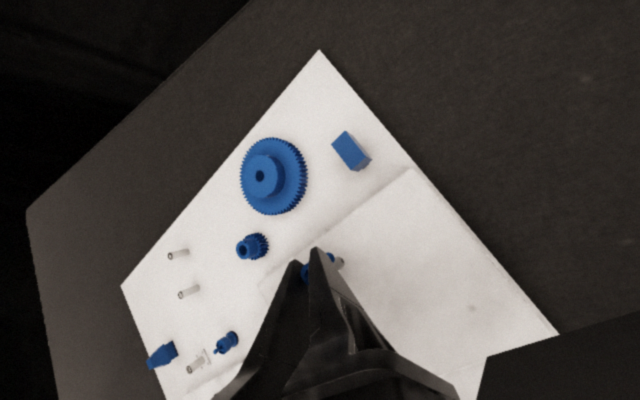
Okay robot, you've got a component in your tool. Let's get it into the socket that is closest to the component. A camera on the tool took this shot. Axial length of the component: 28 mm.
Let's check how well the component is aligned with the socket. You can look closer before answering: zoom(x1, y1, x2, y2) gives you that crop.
zoom(280, 190, 380, 290)
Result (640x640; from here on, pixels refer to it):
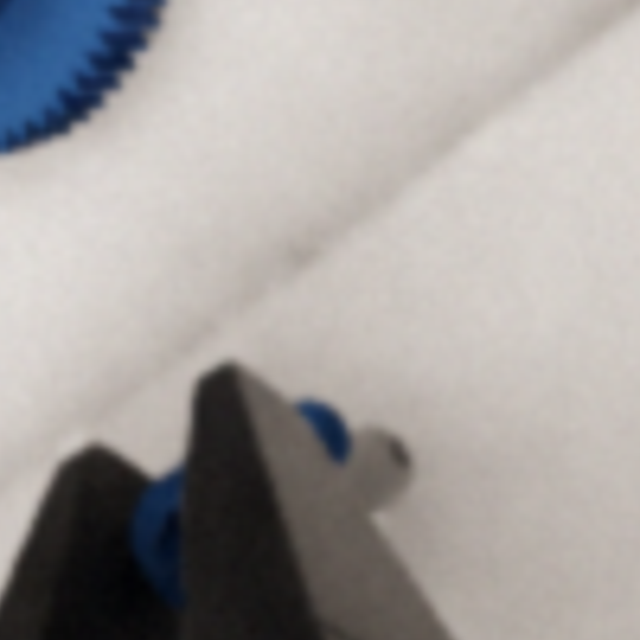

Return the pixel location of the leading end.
(313,437)

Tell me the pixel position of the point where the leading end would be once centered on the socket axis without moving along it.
(339,494)

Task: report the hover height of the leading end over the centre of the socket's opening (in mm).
9 mm

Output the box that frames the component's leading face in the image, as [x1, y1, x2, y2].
[276, 397, 351, 476]

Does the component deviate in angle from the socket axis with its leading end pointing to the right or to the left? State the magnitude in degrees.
Can't tell exactly from this view: probably between 10.0° left and 32.0° right. A closer look or another angle would help.

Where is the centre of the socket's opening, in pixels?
(372,467)

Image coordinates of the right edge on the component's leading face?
(351,441)

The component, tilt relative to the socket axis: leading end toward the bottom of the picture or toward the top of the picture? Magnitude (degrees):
Hard to tell from this view: somewhere between 14.0° up and 28.0° down. A closer look or another angle would help.

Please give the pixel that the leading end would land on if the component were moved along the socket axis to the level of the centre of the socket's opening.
(347,413)

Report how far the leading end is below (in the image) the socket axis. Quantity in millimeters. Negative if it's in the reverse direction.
-6
